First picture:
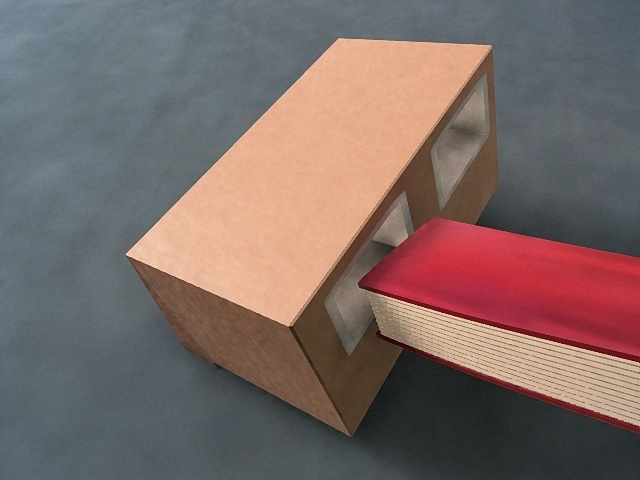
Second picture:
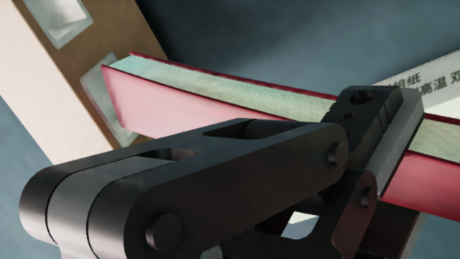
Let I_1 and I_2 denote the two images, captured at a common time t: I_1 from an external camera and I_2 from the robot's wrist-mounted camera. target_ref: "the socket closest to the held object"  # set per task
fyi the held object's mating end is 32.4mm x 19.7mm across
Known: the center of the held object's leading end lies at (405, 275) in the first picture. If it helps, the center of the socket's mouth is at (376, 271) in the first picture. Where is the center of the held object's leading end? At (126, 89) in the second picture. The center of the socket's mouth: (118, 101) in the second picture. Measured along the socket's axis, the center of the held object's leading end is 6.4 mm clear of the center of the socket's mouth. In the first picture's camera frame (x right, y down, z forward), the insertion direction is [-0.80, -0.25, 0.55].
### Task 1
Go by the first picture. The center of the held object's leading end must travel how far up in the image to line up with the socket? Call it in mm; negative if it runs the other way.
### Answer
-1.5
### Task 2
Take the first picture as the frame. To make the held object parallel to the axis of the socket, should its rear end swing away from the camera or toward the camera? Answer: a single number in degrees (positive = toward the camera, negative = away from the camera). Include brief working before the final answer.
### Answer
If it were straight, the held object would be seen about 67° from end-on
It's seen about 52° from end-on
Its rear end leans 67 - 52 = 15° toward the camera, so its leading end points away from the camera
Final answer: -15
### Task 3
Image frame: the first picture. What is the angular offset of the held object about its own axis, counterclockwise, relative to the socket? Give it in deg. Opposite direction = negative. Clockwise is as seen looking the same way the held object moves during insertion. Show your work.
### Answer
Across its leading end, its midline runs from (396, 246) to (414, 302)
Matched to the socket, that would run from (392, 250) to (417, 297)
So it's rolled about 11° clockwise
Final answer: -11
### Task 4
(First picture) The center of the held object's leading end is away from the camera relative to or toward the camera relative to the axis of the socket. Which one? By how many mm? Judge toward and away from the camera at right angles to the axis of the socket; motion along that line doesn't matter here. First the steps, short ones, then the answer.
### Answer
The first picture: leading end at (405, 275), socket at (376, 271)
The second picture: leading end at (126, 89), socket at (118, 101)
Let g be the gap along the axis, d the offset away from the first picture's camera, and s the offset downward in the first picture
s ≈ -1.5 mm
In the first picture it looks 7.8 mm out along the axis: 0.9 g + 0.44 d = 7.8
In the second picture it looks -4.9 mm across the axis (down is positive): -0.88 d + 0.48 s = -4.9
Solving: g = 6.3 mm, d = 4.8 mm
Final answer: 4.8 mm away
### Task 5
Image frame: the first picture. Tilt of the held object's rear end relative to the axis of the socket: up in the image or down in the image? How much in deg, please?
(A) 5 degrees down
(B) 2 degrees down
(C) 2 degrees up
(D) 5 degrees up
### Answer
C
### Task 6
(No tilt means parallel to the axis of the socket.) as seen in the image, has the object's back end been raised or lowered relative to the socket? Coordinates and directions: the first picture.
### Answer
it's been raised.
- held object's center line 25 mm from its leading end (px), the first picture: (487, 297)
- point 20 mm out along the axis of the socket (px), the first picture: (445, 293)
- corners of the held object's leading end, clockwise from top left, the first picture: (356, 281), (432, 214), (447, 269), (377, 338)
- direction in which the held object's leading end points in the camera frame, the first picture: [-0.65, -0.16, 0.74]
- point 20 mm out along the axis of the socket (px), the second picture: (145, 97)
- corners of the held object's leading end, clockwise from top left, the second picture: (98, 65), (132, 50), (151, 111), (120, 127)
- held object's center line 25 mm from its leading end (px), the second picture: (156, 96)
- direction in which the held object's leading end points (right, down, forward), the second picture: [-0.67, -0.17, 0.72]
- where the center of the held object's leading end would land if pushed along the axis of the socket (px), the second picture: (118, 90)
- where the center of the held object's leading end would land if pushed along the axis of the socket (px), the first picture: (385, 268)
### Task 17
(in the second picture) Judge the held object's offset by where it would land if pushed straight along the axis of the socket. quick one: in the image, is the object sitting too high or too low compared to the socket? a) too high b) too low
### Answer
a
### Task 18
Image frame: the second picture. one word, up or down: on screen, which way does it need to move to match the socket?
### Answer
down
